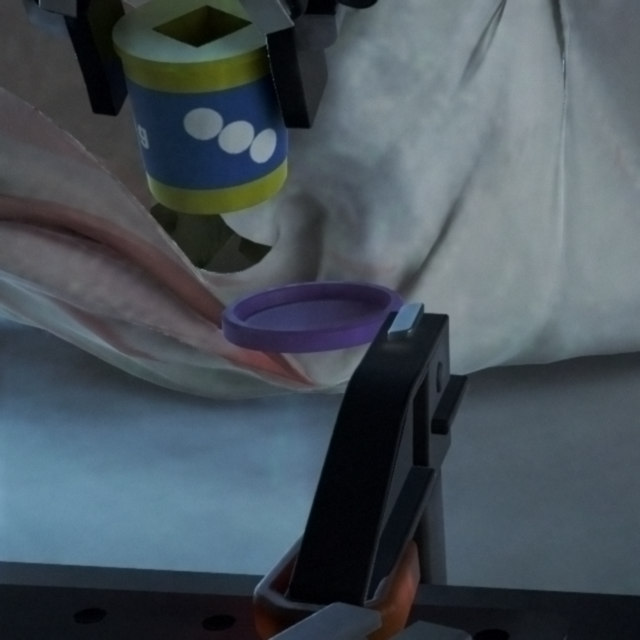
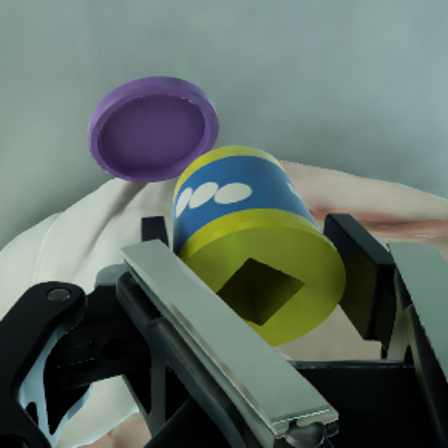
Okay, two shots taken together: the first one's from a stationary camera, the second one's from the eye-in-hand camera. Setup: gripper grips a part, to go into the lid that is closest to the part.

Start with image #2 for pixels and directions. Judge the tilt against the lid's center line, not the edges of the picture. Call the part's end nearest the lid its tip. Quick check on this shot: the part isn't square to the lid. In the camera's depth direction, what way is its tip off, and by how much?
Away from the camera, 15°
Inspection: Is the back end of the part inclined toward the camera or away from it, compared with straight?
The back end is inclined 15° toward the camera.
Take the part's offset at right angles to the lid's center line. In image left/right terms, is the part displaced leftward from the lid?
No
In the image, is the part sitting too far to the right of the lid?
Yes
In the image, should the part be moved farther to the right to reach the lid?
No
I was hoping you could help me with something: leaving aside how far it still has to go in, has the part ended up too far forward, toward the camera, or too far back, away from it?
forward
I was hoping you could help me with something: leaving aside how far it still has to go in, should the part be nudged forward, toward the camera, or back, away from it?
back
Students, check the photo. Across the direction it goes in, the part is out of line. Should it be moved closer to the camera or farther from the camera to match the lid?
Farther
